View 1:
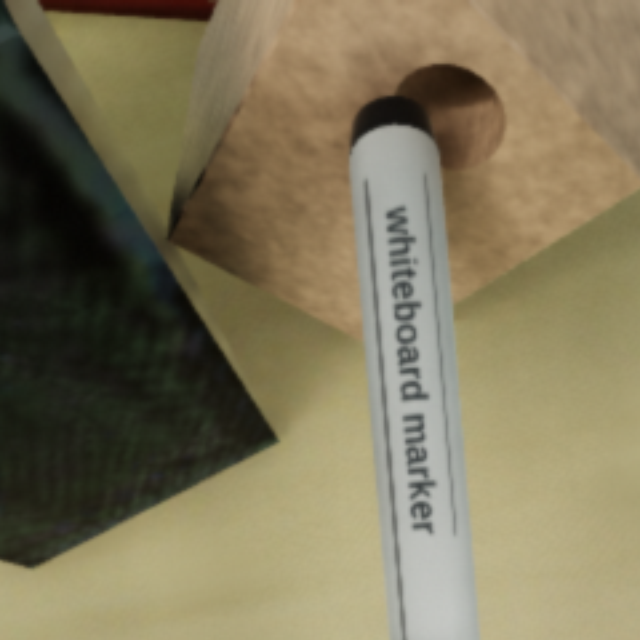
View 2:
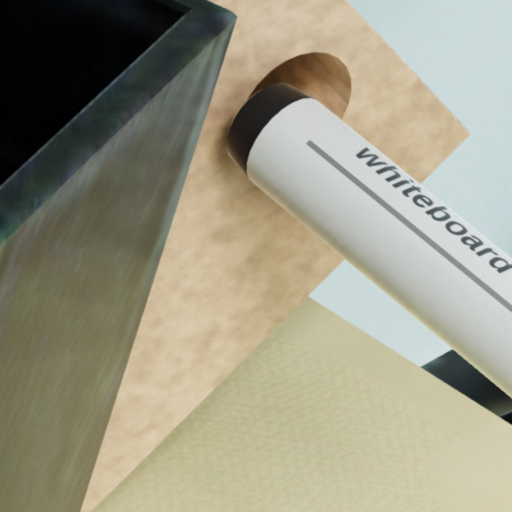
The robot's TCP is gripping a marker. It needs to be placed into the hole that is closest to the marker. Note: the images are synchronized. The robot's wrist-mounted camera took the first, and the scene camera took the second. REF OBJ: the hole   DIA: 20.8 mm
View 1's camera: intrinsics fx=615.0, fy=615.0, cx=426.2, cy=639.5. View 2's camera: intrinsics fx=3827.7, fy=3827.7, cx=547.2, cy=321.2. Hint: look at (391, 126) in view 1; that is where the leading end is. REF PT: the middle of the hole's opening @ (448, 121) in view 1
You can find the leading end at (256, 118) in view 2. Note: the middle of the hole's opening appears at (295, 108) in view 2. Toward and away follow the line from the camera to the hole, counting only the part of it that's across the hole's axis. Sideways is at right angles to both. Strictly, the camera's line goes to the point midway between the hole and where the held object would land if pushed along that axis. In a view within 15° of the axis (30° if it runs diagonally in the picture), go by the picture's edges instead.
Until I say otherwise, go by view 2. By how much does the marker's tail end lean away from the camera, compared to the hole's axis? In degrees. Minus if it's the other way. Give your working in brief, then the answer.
If it were straight, the marker would be seen about 48° from end-on
It's seen about 61° from end-on
Its tail end leans 61 - 48 = 13° away from the camera, so its leading end points towards the camera
So: +13
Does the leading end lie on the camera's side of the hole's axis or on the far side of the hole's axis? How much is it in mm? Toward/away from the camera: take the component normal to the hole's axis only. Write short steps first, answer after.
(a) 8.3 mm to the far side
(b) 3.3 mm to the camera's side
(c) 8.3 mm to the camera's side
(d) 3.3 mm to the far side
View 2: leading end at (256, 118), hole at (295, 108)
View 1: leading end at (391, 126), hole at (448, 121)
Let g be the gap along the axis, d the offset away from view 2's camera, and s the offset to the right in view 2
s ≈ -5.4 mm
In view 2 it looks -3.2 mm out along the axis: 0.75 g + 0.66 d = -3.2
In view 1 it looks -9.9 mm across the axis (right is positive): 0.85 d + 0.53 s = -9.9
Solving: g = 3.0 mm, d = -8.3 mm
So: c
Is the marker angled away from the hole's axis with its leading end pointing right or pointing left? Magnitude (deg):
Left, 5 degrees
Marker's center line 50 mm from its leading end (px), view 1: (415, 405)
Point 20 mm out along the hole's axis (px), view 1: (432, 227)
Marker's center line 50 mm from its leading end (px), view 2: (481, 303)
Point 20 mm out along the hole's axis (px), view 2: (364, 177)
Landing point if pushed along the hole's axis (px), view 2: (246, 107)
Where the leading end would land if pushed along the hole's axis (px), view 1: (393, 110)
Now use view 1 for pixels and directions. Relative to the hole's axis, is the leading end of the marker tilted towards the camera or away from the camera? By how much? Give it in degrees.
Towards, 1 degree
